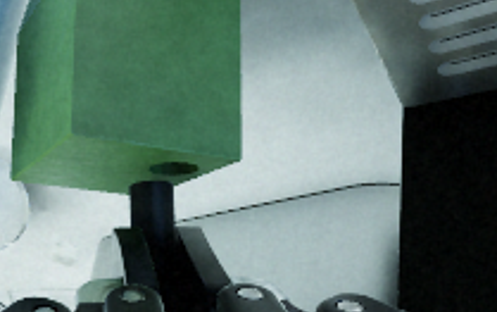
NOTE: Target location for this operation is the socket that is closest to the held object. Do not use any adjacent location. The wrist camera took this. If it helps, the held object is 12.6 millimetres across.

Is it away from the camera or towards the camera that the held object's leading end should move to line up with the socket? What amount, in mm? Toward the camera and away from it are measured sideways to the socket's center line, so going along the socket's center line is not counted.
Unclear from this view: somewhere between 11.0 mm towards and 0.0 mm. I'd look again from closer, or from another side.

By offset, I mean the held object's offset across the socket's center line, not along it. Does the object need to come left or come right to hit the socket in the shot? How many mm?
Right, 6.1 mm

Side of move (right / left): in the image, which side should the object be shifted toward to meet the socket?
Right

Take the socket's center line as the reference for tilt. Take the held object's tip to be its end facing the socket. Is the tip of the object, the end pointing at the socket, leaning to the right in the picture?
No

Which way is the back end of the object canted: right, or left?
It's canted right.

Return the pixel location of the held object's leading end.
(151, 185)

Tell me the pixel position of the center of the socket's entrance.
(173, 169)

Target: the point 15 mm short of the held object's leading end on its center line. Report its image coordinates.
(153, 237)

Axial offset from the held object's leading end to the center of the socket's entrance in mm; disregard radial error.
3.3 mm

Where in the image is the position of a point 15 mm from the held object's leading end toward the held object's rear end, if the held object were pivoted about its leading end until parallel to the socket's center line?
(150, 237)

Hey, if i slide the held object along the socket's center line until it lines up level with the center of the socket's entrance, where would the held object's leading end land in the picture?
(151, 174)

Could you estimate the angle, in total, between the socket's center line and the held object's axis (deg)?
3
